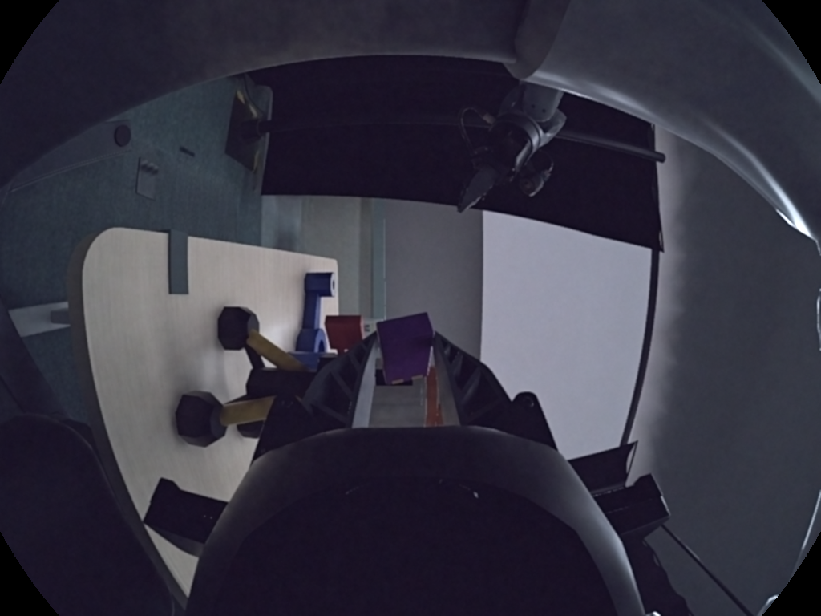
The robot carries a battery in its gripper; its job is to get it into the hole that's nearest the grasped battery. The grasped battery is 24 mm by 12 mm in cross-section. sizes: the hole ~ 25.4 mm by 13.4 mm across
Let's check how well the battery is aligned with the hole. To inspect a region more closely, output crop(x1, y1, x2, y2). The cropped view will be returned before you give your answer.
crop(310, 270, 500, 460)
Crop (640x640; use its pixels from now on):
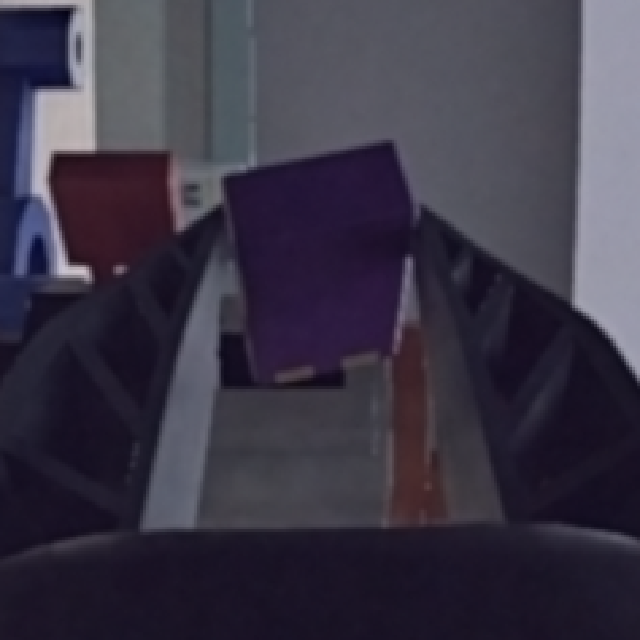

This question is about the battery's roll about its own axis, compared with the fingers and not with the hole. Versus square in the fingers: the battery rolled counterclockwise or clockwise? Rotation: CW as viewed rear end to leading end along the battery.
counterclockwise

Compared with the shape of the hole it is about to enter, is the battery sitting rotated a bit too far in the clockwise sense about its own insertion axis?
No

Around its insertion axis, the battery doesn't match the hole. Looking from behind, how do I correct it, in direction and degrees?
Clockwise by 13°

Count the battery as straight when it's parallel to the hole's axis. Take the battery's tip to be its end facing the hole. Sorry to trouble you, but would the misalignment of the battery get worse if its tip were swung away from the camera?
Yes

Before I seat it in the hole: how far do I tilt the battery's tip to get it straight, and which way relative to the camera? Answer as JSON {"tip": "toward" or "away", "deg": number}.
{"tip": "toward", "deg": 12}

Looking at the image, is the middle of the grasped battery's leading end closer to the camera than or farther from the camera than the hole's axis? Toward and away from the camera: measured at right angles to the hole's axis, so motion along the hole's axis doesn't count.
closer

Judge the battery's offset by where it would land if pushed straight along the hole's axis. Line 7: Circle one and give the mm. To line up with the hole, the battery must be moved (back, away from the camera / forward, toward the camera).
Back, away from the camera, 12 mm

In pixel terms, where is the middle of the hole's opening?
[277, 360]

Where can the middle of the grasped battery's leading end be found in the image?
[319, 342]

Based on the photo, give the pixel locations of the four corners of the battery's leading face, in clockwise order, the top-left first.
[241, 325], [378, 295], [397, 358], [256, 390]

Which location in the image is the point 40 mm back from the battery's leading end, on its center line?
[318, 225]

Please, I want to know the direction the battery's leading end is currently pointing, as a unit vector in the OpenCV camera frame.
[-0.01, 0.57, 0.82]

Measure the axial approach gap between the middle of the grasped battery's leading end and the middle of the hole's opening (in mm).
22 mm

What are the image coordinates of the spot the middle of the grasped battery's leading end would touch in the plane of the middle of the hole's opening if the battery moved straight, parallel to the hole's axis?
[318, 411]

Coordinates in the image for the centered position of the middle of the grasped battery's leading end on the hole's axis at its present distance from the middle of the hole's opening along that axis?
[274, 288]
